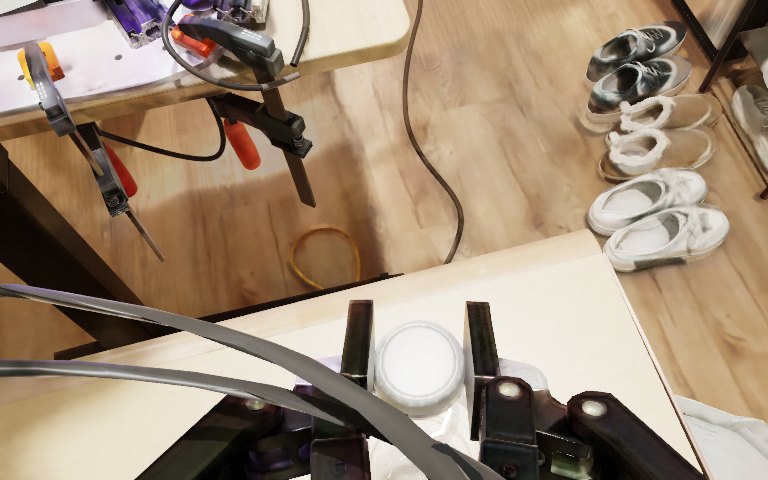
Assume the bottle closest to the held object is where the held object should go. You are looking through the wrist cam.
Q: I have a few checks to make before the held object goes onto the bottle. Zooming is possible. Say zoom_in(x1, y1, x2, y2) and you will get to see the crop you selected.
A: zoom_in(300, 270, 510, 480)
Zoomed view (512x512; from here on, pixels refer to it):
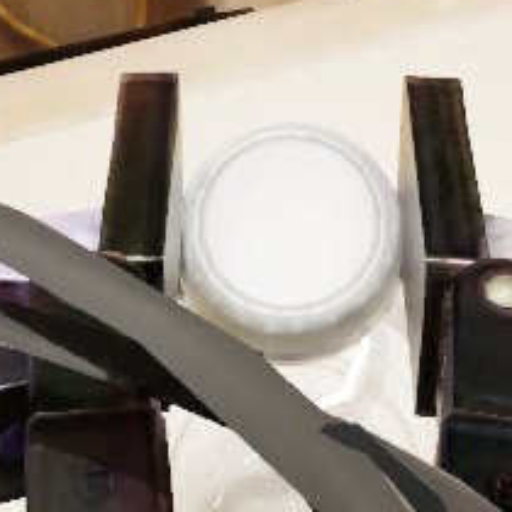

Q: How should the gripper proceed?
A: Move the held object 4 mm toward the top of the picture. Then push it straight on.
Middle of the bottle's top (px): (292, 339)
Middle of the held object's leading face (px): (287, 247)
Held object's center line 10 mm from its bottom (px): (288, 225)
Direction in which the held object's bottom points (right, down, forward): [0.03, 0.45, 0.89]

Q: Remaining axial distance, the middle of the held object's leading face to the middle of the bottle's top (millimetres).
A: Can't tell exactly from nearly end-on: roughly 41 to 69 mm. A side view would help.
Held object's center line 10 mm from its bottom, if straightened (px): (287, 223)
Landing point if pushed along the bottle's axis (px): (289, 364)
